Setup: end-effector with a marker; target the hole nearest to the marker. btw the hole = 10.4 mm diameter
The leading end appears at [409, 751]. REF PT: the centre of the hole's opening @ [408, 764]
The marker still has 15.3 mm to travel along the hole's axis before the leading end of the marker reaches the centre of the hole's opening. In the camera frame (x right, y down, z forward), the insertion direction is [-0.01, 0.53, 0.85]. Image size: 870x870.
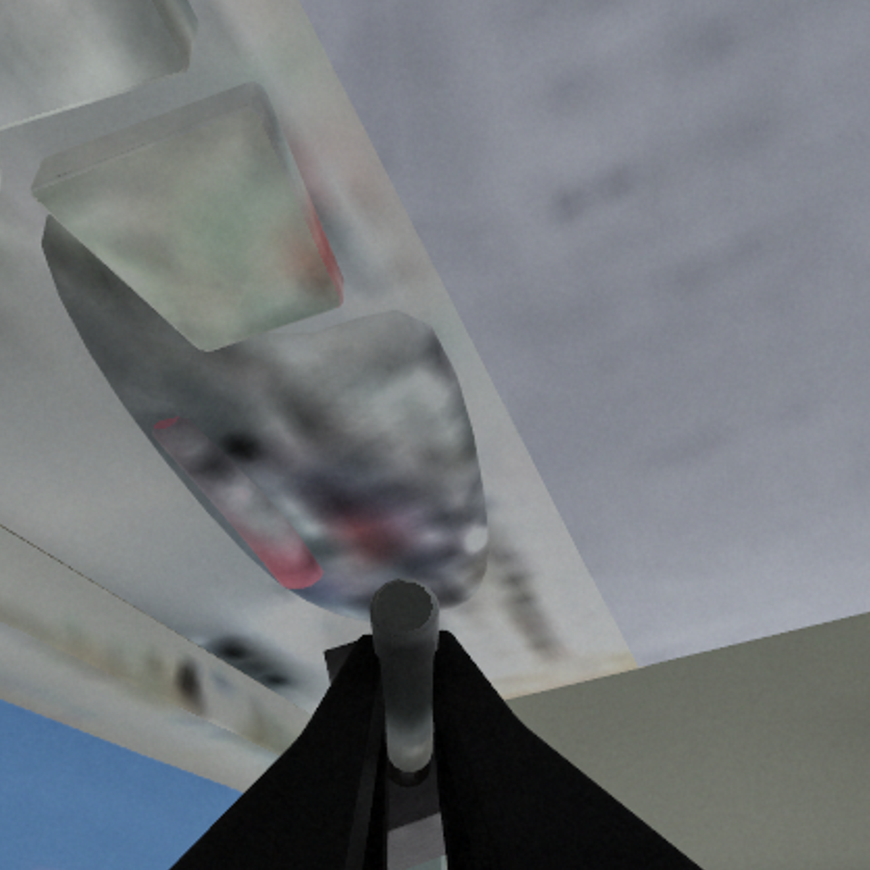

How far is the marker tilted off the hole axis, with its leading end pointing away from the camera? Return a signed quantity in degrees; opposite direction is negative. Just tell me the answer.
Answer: 4
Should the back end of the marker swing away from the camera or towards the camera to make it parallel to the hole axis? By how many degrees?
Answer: 4 degrees away
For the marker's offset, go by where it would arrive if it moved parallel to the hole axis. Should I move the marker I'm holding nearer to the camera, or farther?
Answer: I should move it farther.
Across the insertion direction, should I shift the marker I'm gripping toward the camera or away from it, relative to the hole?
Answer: I should shift it away from the camera.
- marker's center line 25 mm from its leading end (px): [408, 710]
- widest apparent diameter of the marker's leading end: 44 px
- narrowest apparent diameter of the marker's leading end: 42 px
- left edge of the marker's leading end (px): [387, 751]
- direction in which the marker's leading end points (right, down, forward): [0.00, 0.47, 0.88]
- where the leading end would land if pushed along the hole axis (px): [409, 775]
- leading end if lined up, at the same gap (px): [408, 740]
